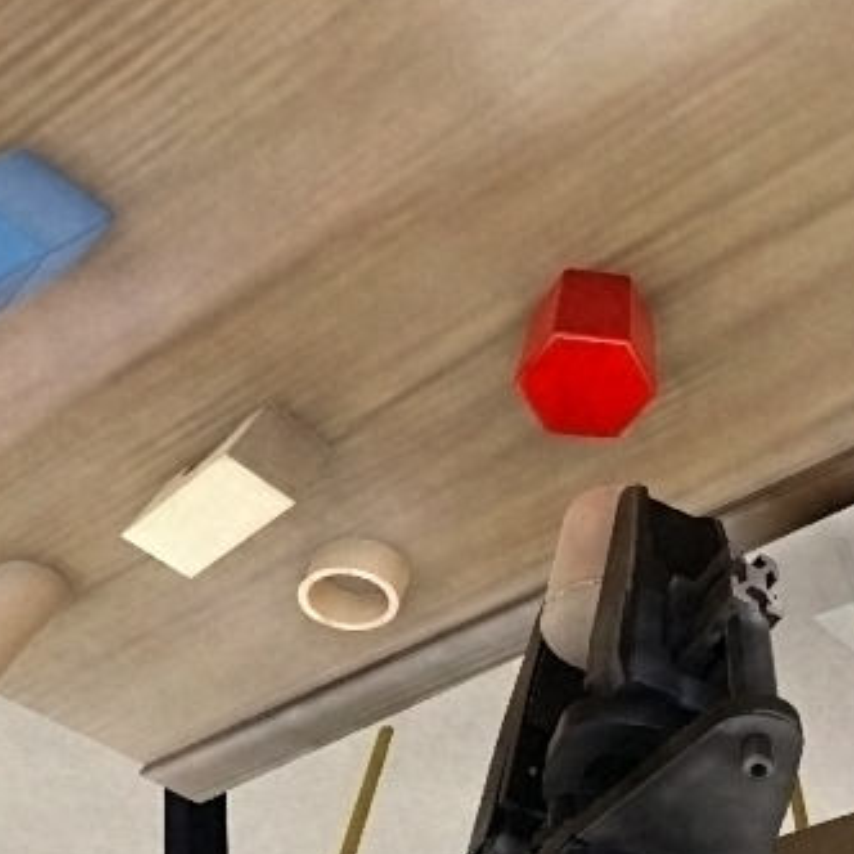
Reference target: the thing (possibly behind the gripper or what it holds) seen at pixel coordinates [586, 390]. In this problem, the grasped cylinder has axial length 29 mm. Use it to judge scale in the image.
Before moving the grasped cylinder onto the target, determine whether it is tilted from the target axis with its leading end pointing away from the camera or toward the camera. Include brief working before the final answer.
If it were straight, the grasped cylinder would be seen about 49° from end-on
It's seen about 45° from end-on
Its back end leans 49 - 45 = 4° toward the camera, so its leading end points away from the camera
Final answer: Away

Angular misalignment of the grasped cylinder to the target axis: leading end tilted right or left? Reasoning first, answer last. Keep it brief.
Leading end at [619, 527]
10 mm back along its center line: [615, 558]
If it were straight, that would be at [618, 560]
The difference has a component of 3.2 px left
At about 4.12 px/mm, that's 3.2 / 4.12 = 0.8 mm
Its back end leans asin(0.8 / 10) = 5° that way, so its leading end points right
Final answer: Right

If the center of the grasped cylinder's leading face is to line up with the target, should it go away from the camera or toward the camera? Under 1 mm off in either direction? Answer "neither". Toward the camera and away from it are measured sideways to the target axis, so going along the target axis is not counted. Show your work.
Leading end at [619, 527], target at [586, 390]
Gap along the axis ≈ 36.2 mm
Pushed straight on, it lands at [622, 430]
Its miss has a component of 38.6 px away from the camera
Scale that way ≈ 2.61 px/mm
Offset = 38.6 / 2.61 = 14.8 mm
Final answer: Toward

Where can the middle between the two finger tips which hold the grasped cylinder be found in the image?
[626, 554]
